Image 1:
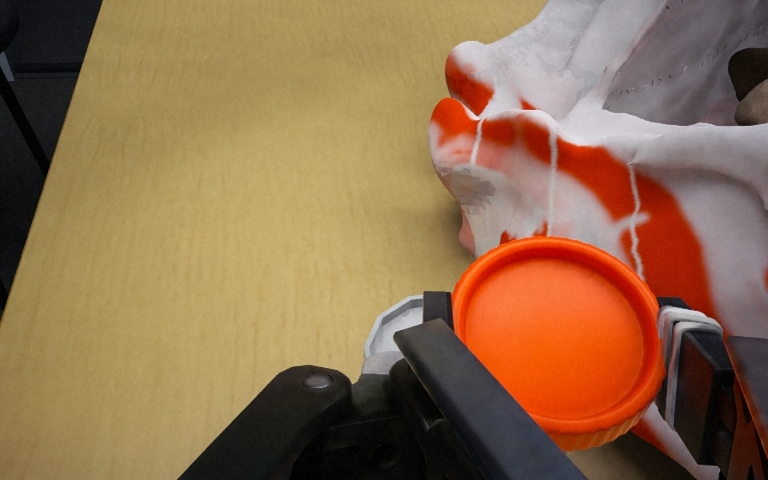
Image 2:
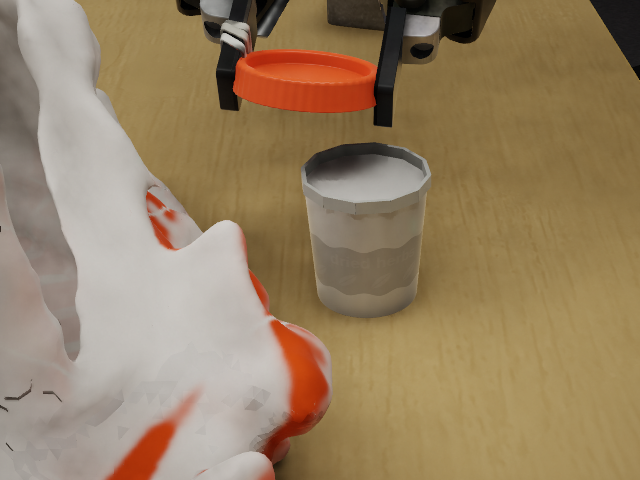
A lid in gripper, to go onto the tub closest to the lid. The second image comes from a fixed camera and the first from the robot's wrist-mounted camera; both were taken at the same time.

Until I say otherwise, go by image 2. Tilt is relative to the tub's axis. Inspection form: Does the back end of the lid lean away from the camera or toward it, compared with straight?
The back end leans 10° away from the camera.

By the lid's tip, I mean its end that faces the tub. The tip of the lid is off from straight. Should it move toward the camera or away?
away

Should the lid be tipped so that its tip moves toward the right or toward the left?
Its tip should move toward the right.

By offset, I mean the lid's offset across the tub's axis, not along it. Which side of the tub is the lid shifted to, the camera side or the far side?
The far side, 14.8 mm.

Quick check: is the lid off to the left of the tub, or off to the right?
It's off to the left.

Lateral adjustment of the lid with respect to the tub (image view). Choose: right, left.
Right
